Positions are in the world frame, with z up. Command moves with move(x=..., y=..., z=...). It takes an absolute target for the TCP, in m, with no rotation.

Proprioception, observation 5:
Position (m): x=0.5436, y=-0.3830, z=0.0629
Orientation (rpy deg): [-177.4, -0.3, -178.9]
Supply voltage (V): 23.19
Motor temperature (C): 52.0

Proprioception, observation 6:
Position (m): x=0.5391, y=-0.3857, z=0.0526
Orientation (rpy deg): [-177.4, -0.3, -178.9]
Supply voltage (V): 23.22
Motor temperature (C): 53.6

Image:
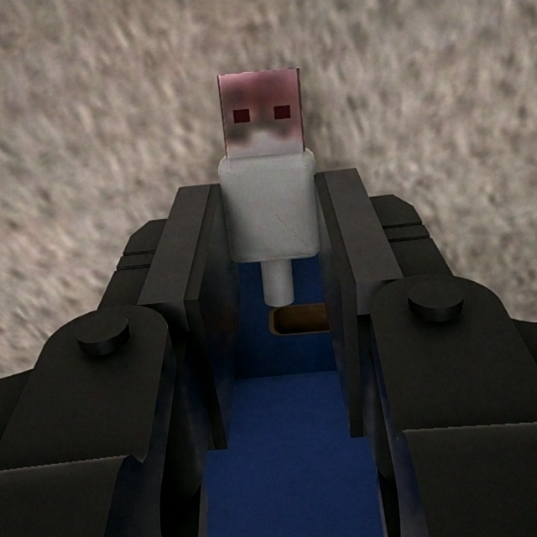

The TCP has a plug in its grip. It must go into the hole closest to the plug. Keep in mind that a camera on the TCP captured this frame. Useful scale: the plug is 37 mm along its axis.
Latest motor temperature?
53.6 C
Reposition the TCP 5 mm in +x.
move(x=0.5441, y=-0.3857, z=0.0526)
